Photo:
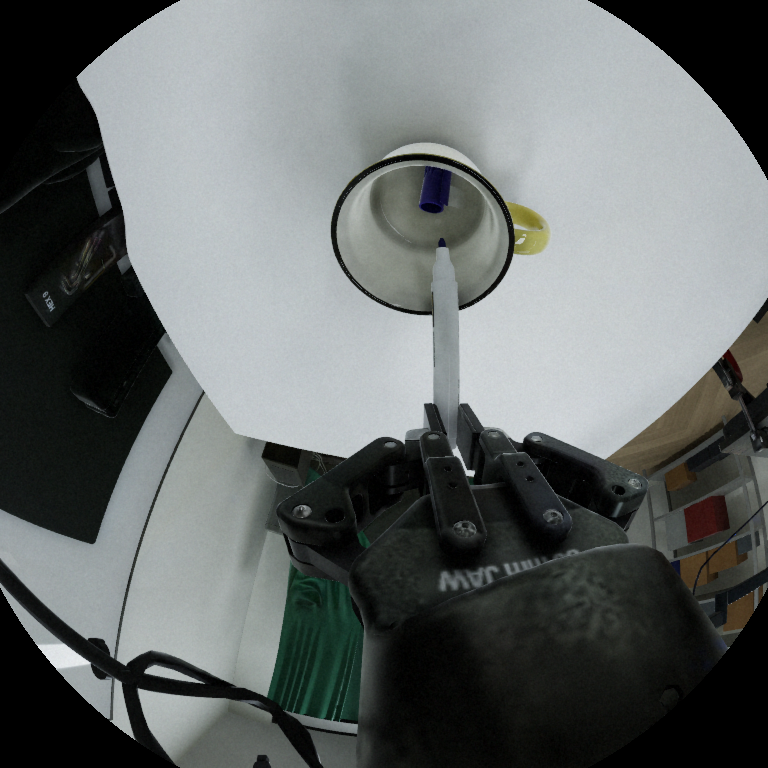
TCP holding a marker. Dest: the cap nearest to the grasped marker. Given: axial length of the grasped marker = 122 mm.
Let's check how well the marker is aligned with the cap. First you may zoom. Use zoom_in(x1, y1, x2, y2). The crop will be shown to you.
zoom_in(410, 180, 510, 280)
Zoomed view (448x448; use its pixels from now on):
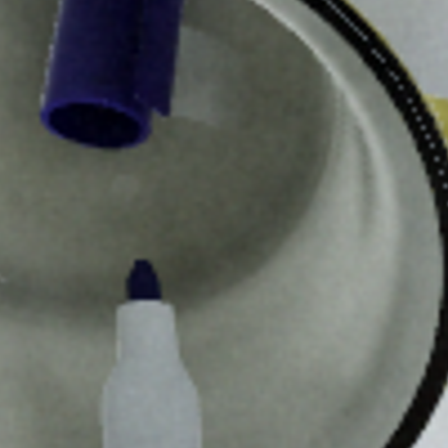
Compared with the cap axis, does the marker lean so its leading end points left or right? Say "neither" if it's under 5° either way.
Left
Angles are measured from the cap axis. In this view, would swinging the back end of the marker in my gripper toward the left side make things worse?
No
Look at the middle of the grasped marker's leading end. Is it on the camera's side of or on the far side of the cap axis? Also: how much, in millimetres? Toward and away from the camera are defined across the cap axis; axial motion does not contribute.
5.5 mm to the camera's side
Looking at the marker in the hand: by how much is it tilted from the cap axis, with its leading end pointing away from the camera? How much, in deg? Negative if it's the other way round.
3
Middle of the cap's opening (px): (94,125)
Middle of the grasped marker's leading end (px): (141,259)
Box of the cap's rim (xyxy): [47, 102, 141, 146]
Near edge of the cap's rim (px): (97,104)
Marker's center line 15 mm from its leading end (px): (148,363)
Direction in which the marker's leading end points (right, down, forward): [-0.01, -1.00, -0.06]
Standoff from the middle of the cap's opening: 21.9 mm
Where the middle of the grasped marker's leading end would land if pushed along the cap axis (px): (162,118)
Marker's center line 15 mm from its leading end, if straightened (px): (125,363)
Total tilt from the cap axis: 11°
